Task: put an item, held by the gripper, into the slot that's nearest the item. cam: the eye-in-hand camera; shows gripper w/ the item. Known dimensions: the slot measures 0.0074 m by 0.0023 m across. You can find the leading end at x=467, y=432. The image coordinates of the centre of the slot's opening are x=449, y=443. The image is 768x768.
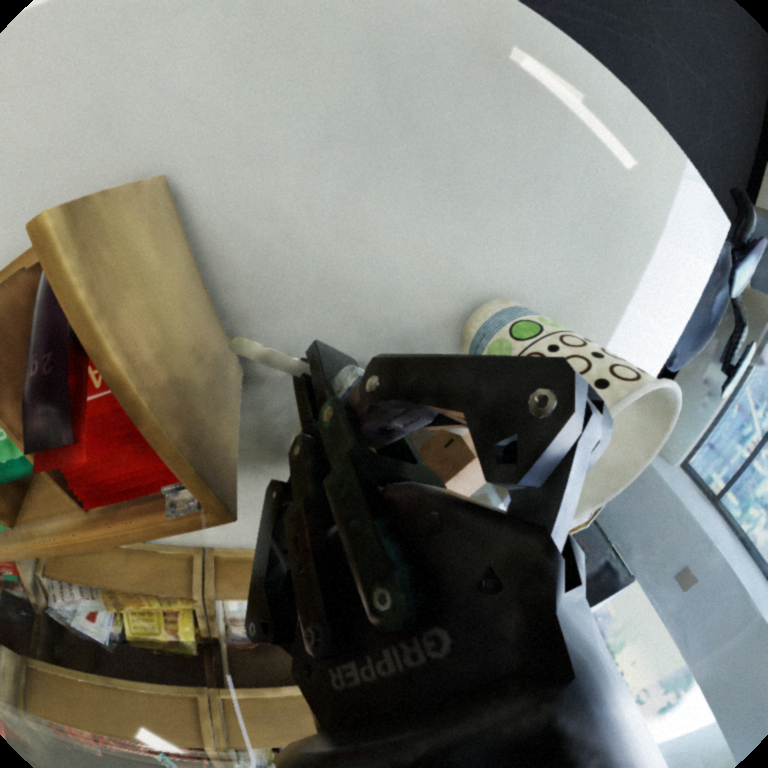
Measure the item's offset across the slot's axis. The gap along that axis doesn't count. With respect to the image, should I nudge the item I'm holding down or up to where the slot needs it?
down
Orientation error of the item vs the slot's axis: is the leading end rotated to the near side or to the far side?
near side
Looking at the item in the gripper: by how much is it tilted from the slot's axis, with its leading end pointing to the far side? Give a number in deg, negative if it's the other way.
-6
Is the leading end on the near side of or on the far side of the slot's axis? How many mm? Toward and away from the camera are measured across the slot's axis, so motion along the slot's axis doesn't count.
9.8 mm to the near side
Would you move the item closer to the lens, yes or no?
No
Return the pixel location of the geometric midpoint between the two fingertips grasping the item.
x=322, y=363
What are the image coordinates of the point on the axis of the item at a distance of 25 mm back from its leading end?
x=441, y=422
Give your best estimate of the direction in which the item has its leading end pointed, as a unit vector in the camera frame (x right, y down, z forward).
[0.71, 0.30, 0.64]
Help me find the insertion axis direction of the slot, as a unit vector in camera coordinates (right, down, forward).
[0.64, 0.28, 0.71]
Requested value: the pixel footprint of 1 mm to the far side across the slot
1.4
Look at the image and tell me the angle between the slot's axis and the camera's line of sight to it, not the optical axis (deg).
31
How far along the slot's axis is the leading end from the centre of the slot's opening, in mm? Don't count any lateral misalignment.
1.2 mm
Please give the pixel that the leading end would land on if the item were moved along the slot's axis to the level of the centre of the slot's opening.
x=468, y=432
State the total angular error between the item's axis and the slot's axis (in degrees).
6
